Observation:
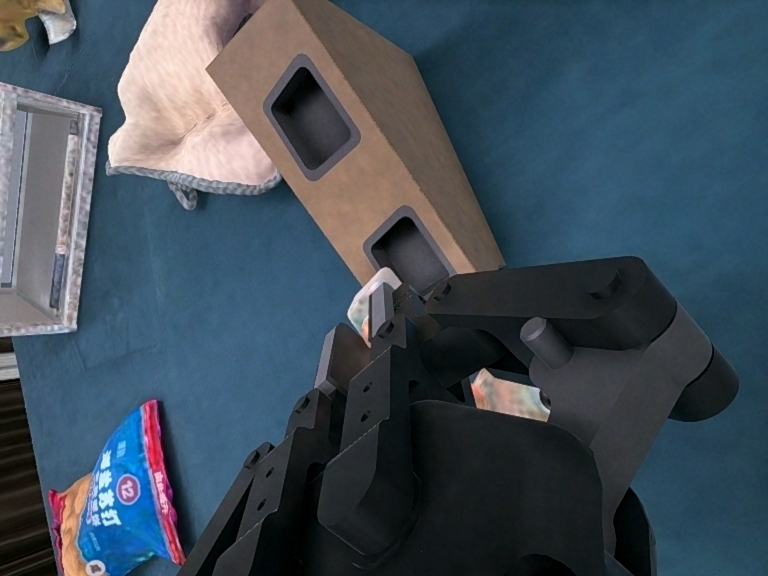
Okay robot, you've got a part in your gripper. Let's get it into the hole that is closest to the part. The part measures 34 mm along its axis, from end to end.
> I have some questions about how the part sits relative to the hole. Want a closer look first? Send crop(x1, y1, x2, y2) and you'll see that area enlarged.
crop(280, 140, 520, 380)
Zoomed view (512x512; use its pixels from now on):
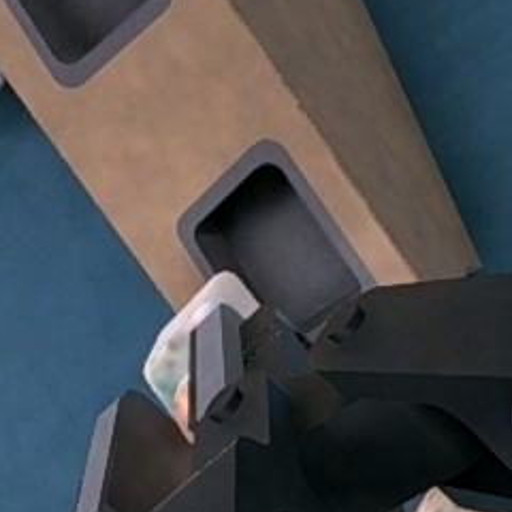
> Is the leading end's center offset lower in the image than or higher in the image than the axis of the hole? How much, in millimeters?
Lower, 15.7 mm
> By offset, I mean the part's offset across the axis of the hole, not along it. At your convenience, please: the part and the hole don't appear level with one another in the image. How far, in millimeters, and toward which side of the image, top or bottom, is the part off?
Toward the bottom, 15.7 mm
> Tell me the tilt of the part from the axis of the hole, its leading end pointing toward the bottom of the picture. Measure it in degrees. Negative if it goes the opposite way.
8
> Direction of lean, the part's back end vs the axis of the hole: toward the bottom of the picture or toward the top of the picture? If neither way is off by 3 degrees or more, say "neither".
Up
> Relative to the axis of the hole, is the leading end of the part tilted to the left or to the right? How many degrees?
Left, 13 degrees
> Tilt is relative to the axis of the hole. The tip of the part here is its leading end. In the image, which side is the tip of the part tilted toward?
Left
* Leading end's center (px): (232, 357)
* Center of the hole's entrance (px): (270, 260)
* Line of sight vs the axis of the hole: 26 degrees
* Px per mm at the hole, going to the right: 5.2
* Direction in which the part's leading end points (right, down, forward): [0.09, -0.28, 0.95]
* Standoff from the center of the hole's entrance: 10.9 mm
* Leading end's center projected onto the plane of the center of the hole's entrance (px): (249, 333)
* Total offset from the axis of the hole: 16.2 mm
